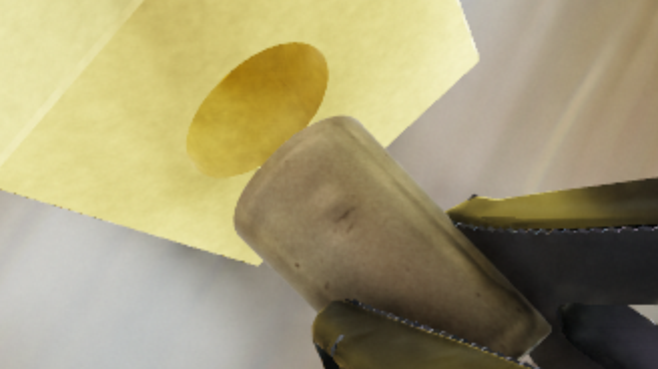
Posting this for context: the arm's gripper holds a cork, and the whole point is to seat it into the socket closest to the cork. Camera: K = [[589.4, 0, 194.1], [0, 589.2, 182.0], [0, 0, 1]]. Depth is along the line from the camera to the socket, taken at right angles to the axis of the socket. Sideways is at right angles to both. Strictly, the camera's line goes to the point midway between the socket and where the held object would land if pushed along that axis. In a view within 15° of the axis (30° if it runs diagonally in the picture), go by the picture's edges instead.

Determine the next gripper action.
Swing the cork's tail end 3 degrees left, pivoting on its leading end. Move the cork 0.19 cm right and 0.16 cm away from the camera. Then push it straight in.
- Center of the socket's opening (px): x=259, y=115
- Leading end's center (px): x=298, y=180
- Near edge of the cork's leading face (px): x=271, y=151
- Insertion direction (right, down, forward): [-0.50, -0.68, 0.54]
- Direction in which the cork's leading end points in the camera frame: [-0.55, -0.65, 0.52]
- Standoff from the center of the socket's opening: 1.24 cm
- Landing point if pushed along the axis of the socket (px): x=245, y=120
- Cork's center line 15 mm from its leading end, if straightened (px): x=376, y=269
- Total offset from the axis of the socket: 0.25 cm
